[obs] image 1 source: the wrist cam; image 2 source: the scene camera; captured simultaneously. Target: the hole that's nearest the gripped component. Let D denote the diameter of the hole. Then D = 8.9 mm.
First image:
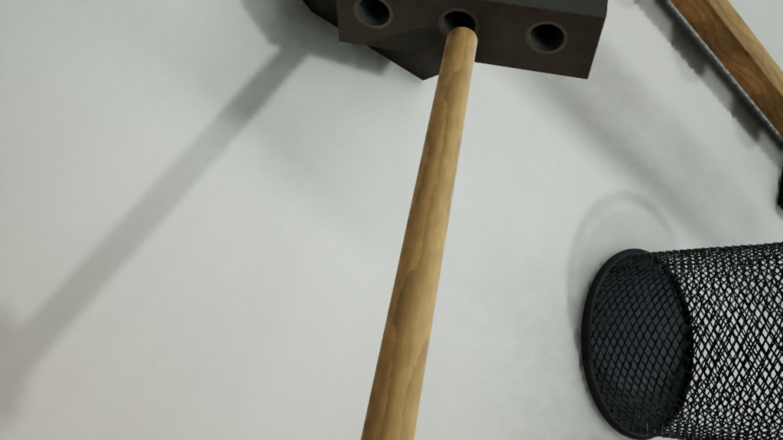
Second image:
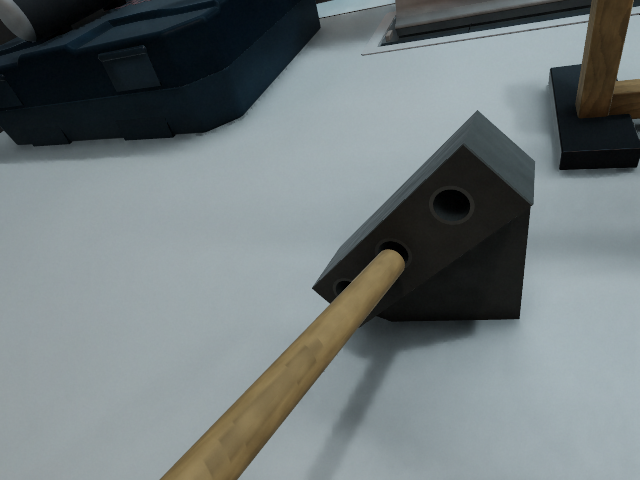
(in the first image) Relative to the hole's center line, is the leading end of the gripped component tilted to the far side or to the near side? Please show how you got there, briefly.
If it were straight, the gripped component would be seen about 41° from end-on
It's seen about 31° from end-on
Its rear end leans 41 - 31 = 10° to the near side, so its leading end points to the far side
So: Far side

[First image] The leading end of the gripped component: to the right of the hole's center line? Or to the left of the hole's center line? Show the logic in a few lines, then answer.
Leading end at [462, 38], hole at [458, 24]
Gap along the axis ≈ 4.8 mm
Pushed straight in, it lands at [465, 26]
Its miss has a component of 6.7 px right
Scale that way ≈ 3.8 px/mm
Offset = 6.7 / 3.8 = 1.8 mm
So: Right

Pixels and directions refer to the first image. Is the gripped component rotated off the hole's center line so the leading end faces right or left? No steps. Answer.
Left
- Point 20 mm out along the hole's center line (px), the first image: [445, 77]
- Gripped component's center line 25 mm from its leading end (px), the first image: [452, 93]
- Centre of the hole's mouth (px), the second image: [393, 254]
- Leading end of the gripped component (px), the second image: [392, 261]
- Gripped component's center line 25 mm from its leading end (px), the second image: [351, 307]
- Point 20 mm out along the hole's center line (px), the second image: [371, 299]
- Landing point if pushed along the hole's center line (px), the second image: [397, 251]

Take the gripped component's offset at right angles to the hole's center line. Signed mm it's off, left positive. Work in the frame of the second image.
-0.6 mm

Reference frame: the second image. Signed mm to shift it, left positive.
0.6 mm
